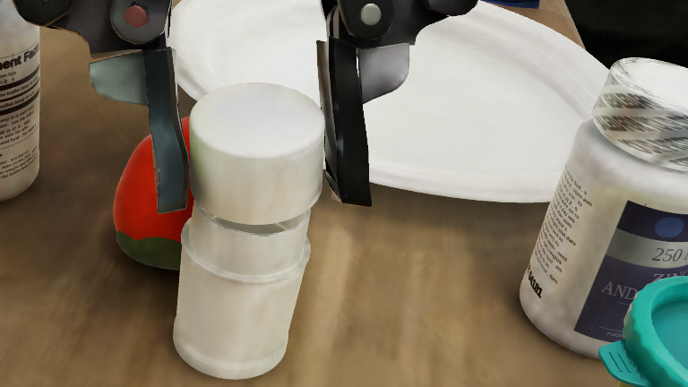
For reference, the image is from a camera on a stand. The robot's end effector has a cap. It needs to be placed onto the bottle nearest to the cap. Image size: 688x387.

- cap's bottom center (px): x=256, y=182
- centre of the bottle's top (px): x=253, y=201
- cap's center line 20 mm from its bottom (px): x=257, y=114
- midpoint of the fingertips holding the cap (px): x=259, y=207
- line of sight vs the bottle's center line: 58°
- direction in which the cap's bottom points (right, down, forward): [-0.07, 0.79, 0.61]
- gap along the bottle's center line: 5 mm
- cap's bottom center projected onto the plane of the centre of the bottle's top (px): x=253, y=200

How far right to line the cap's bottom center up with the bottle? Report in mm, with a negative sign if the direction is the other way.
0

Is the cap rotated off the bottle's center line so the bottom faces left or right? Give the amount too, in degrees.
right, 6°

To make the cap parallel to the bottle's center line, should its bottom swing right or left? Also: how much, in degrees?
left, 6°

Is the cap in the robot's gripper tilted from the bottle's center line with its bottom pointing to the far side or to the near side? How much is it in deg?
far side, 6°

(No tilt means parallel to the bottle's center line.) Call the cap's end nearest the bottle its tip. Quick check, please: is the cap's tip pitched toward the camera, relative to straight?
No
